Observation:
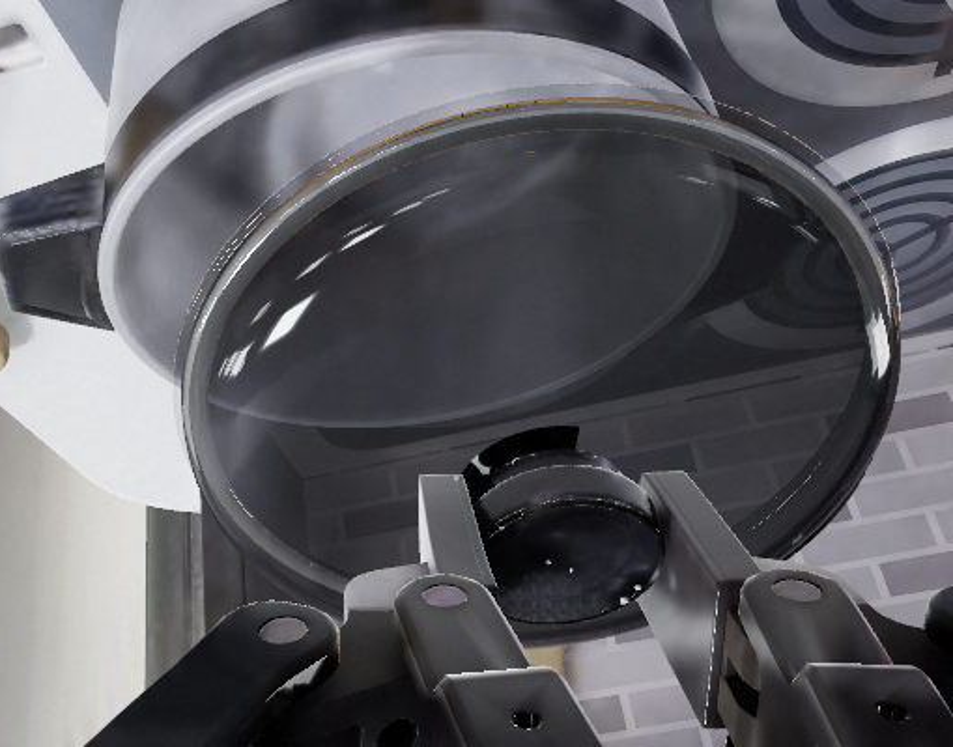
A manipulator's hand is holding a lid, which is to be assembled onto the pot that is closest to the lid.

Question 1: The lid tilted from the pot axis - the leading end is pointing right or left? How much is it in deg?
1° right

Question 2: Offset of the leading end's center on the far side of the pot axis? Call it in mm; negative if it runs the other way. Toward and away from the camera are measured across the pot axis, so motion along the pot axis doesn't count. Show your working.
Leading end at (528, 400), pot at (419, 282)
Gap along the axis ≈ 36.4 mm
Pushed straight on, it lands at (491, 231)
Its miss has a component of 35.7 px to the near side
Scale that way ≈ 2.99 px/mm
Offset = 35.7 / 2.99 = 11.9 mm
=> -11.9

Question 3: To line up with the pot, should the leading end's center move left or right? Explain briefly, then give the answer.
Leading end at (528, 400), pot at (419, 282)
Gap along the axis ≈ 36.4 mm
Pushed straight on, it lands at (491, 231)
Its miss has a component of 80.9 px right
Scale that way ≈ 5.2 px/mm
Offset = 80.9 / 5.2 = 15.6 mm
=> Left

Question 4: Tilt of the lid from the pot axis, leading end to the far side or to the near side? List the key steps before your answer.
If it were straight, the lid would be seen about 63° from end-on
It's seen about 45° from end-on
Its back end leans 63 - 45 = 18° to the near side, so its leading end points to the far side
=> Far side
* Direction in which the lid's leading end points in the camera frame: [-0.03, -0.68, 0.74]
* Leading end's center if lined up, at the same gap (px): (446, 446)
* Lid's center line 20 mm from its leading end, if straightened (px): (551, 508)
